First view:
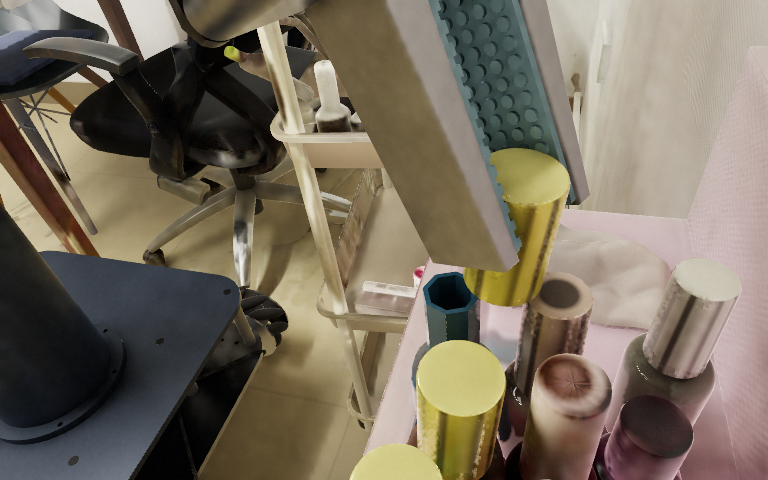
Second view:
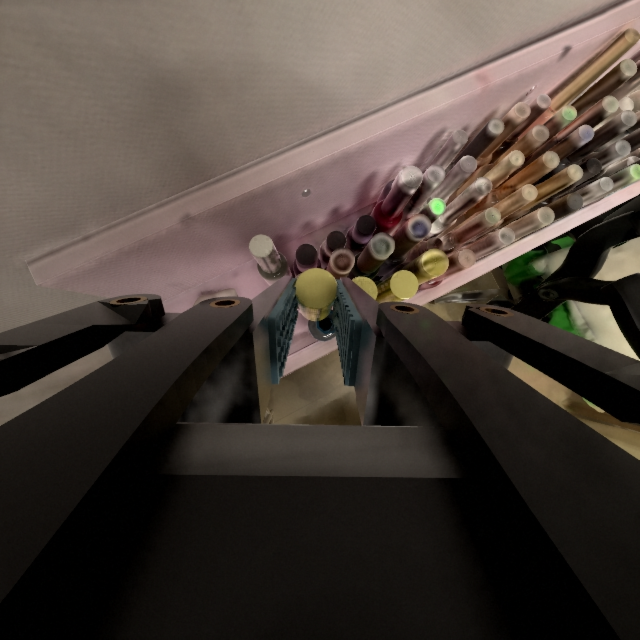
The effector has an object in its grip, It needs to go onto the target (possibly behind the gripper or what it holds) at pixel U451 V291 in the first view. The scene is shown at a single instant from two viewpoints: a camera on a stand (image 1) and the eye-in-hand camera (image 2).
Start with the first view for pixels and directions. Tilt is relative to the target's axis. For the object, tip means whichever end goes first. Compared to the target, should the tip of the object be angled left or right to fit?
Right.
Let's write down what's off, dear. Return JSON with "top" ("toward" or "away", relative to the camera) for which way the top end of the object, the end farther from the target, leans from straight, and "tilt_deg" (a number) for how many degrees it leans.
{"top": "toward", "tilt_deg": 3}
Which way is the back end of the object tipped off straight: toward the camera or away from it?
The back end is tipped toward the camera.
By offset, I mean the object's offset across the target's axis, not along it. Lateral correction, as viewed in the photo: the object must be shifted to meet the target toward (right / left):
Left
